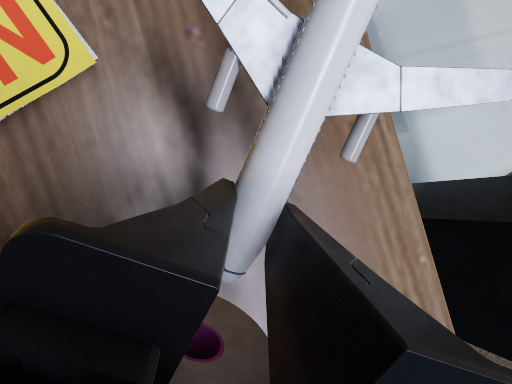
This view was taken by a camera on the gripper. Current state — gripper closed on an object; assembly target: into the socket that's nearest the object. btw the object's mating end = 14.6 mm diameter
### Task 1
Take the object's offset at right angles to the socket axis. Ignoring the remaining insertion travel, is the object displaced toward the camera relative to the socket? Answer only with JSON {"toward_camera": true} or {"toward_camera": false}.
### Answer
{"toward_camera": true}
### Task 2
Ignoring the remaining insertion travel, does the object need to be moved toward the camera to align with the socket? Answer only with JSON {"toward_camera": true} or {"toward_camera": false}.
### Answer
{"toward_camera": false}
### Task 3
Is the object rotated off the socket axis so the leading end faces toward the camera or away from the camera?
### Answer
Toward
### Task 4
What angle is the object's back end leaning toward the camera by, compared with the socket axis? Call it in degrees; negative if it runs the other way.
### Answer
-6
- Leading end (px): (221, 281)
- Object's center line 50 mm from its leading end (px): (286, 129)
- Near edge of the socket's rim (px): (188, 356)
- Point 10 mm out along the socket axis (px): (205, 316)
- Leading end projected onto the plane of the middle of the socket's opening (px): (192, 351)
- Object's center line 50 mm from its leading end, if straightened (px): (283, 131)
